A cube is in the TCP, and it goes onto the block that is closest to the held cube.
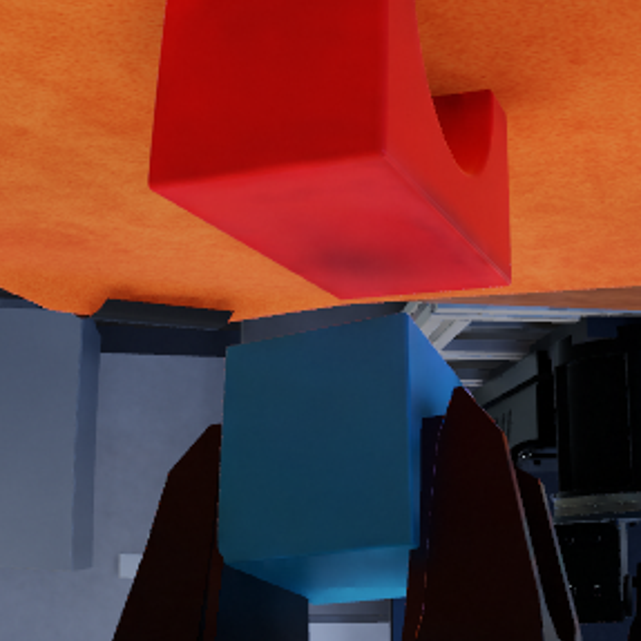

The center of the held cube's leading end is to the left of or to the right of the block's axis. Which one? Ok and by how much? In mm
0 mm
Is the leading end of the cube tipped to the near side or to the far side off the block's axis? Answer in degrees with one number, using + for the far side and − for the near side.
14
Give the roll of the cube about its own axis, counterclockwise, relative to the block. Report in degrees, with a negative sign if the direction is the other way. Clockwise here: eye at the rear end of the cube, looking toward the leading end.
0
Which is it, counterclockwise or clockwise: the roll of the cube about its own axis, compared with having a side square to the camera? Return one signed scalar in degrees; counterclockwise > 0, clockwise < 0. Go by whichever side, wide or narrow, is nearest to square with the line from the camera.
22
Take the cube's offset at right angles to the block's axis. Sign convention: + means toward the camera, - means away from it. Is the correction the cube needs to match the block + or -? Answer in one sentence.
The correction is +.
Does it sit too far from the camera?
Yes.
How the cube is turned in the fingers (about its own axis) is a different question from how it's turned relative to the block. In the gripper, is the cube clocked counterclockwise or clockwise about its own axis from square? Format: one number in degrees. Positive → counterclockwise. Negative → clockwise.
-1
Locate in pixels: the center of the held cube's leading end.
[354, 371]
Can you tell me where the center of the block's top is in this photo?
[356, 245]
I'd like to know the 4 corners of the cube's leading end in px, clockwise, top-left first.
[220, 343], [407, 309], [473, 395], [313, 419]
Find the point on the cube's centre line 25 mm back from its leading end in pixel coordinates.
[355, 546]
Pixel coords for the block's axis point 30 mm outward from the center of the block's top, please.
[354, 473]
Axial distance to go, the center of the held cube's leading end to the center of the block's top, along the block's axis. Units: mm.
15 mm
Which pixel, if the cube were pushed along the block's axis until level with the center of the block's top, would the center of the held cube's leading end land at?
[355, 267]
